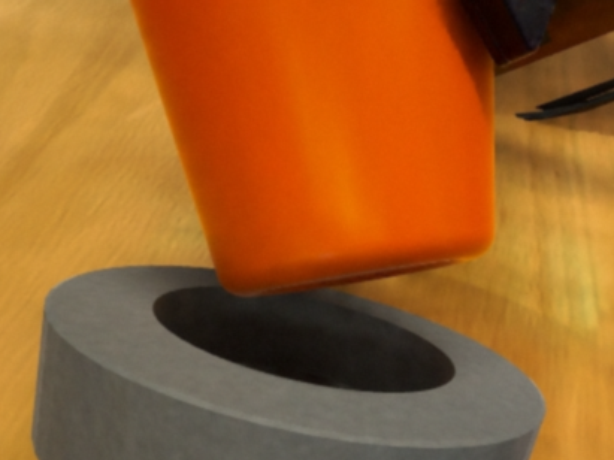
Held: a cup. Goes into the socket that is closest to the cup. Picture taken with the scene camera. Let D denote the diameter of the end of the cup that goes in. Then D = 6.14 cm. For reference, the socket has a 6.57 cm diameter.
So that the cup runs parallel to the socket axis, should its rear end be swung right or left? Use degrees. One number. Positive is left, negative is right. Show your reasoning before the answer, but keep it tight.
Leading end at (359, 278)
50 mm back along its center line: (319, 32)
If it were straight, that would be at (422, 19)
The difference has a component of 99.0 px left
At about 5.17 px/mm, that's 99.0 / 5.17 = 19.1 mm
Its rear end leans asin(19.1 / 50) = 22° that way, so its leading end points right
Answer: -22

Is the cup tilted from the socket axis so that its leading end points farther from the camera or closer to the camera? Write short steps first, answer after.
If it were straight, the cup would be seen about 80° from end-on
It's seen about 92° from end-on
Its rear end leans 92 - 80 = 12° farther from the camera, so its leading end points closer to the camera
Answer: closer

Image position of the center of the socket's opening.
(308, 331)

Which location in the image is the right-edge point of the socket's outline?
(454, 365)

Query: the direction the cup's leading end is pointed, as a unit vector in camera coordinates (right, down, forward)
[0.16, 0.98, 0.08]

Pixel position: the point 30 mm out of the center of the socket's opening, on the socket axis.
(339, 193)

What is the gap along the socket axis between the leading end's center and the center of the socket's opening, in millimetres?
14.4

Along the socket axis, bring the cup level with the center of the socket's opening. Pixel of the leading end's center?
(343, 343)
